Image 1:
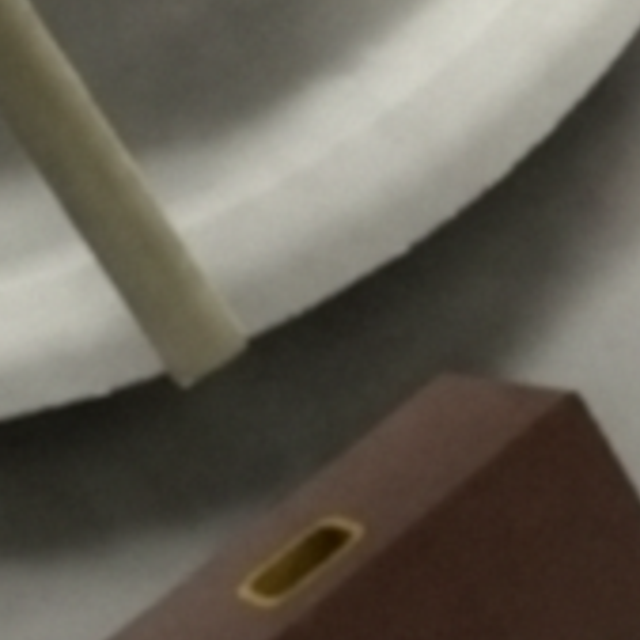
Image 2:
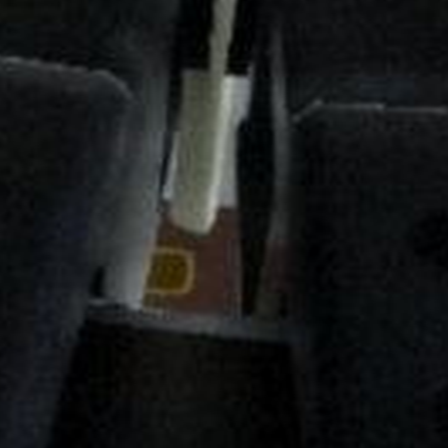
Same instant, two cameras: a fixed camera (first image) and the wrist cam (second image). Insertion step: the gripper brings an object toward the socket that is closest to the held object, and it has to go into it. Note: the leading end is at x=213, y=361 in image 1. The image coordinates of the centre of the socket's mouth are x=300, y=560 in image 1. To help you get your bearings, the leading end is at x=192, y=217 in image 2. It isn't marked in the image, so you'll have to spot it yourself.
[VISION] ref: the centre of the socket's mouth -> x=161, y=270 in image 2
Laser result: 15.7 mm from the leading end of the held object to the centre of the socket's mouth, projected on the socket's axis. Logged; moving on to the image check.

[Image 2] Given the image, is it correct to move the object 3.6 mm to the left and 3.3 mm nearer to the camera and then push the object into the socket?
Not yet. Twist the object 23° anticlockwise, as seen from its rear end. Then make that move, and push it straight in.
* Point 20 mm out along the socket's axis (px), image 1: x=158, y=346
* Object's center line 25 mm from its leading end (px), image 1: x=30, y=83
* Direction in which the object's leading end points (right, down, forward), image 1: [0.52, 0.84, 0.16]
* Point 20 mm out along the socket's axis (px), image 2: x=166, y=223
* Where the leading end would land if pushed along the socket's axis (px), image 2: x=186, y=254
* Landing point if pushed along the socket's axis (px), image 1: x=320, y=525
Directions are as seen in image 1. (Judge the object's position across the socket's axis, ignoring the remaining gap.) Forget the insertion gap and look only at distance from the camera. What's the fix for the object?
Move it toward the camera.
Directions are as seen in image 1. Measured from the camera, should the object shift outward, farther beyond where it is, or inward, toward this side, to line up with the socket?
Inward
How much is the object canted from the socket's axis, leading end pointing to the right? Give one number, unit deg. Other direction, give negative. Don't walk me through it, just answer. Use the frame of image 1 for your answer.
1
